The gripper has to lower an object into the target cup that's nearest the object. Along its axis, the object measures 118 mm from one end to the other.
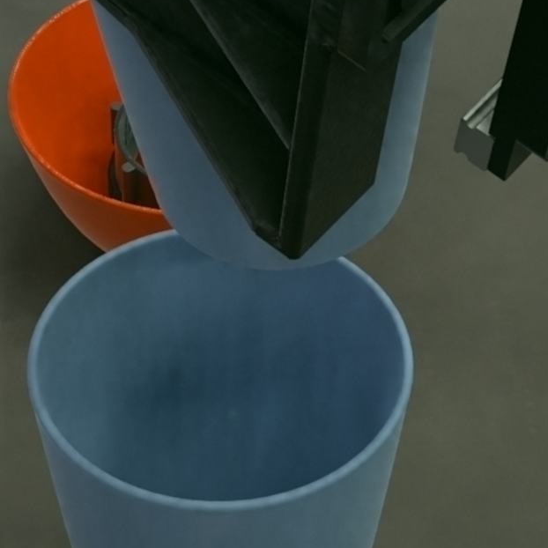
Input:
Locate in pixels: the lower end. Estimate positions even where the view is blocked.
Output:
(280, 171)
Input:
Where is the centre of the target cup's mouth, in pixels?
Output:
(220, 356)
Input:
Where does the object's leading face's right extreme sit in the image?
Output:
(408, 166)
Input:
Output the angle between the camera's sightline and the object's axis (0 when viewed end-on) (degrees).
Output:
41°
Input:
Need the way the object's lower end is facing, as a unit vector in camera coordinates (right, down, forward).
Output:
[0.02, 0.60, 0.80]
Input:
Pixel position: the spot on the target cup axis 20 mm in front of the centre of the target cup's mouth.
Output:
(220, 293)
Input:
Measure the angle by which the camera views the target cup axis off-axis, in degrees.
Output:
43°
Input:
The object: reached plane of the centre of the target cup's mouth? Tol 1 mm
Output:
No
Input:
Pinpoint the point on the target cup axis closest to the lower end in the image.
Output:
(219, 232)
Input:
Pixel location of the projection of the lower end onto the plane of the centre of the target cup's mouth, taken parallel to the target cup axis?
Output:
(278, 295)
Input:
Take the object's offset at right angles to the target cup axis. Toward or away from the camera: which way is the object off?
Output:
Away from the camera
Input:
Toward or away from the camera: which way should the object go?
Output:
Toward the camera
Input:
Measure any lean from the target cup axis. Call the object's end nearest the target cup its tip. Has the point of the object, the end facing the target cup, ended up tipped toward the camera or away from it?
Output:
Away from it
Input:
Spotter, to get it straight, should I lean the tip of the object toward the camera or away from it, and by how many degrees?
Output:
Toward the camera, 7°
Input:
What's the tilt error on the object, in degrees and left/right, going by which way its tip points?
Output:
3° right
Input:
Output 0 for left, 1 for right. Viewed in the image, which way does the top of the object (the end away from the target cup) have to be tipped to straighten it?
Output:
1
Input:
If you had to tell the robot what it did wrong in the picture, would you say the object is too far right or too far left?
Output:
I'd say it's too far right.
